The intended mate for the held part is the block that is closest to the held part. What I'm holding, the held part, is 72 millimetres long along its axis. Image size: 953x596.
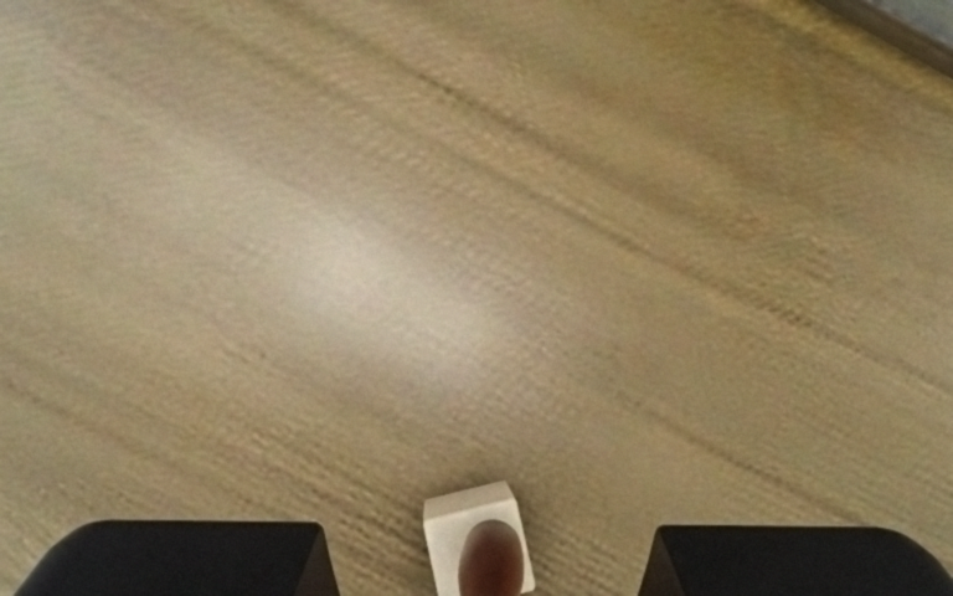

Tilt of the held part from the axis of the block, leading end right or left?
right

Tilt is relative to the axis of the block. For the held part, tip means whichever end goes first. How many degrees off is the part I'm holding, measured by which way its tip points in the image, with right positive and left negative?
5.8°

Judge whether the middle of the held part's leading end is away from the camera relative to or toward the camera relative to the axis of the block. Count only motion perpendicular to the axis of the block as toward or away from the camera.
toward

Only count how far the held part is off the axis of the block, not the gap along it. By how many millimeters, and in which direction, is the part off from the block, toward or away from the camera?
2.5 mm toward the camera

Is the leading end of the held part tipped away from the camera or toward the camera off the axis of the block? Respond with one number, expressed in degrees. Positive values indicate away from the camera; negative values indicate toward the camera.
-1.7

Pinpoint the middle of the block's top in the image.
(479, 555)

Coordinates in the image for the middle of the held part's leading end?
(492, 546)

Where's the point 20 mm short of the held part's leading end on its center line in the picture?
(492, 573)

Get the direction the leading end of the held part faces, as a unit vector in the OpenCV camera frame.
[0.03, 0.01, 1.00]

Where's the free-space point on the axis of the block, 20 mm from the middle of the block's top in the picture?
(484, 578)

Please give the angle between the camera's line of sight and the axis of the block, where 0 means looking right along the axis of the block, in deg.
17.9°

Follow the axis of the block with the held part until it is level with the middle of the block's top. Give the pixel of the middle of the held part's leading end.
(491, 543)

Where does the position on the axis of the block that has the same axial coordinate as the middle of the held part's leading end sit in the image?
(480, 558)
